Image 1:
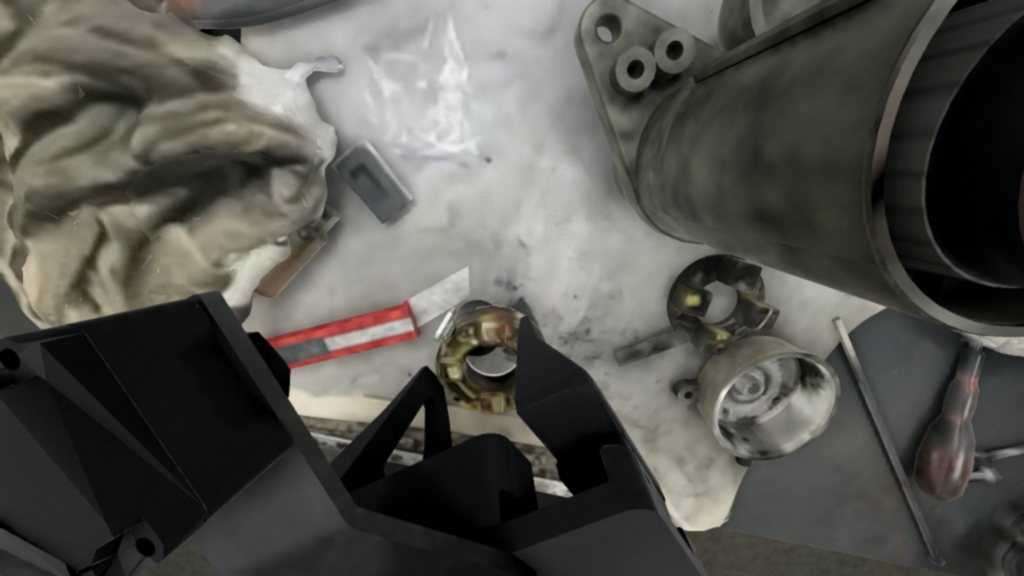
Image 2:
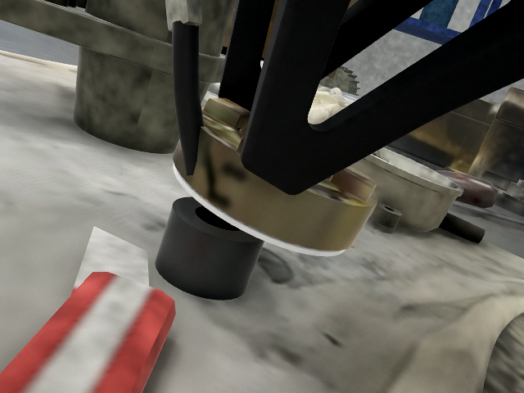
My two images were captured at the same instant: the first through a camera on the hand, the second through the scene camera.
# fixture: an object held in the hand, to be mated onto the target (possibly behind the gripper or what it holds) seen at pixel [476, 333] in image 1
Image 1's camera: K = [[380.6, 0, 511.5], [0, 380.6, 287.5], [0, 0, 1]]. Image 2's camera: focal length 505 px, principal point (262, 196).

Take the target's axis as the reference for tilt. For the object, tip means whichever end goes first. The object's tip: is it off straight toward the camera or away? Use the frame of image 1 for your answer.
Toward, by 6°.

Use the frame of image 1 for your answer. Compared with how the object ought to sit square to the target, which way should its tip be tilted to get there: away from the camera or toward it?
Away from the camera

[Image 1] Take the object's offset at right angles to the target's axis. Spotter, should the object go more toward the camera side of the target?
Yes

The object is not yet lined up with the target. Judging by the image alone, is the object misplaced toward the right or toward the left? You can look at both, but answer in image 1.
Toward the right

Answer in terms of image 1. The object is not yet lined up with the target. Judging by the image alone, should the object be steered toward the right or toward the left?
Toward the left

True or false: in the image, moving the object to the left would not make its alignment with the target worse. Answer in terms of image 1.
True
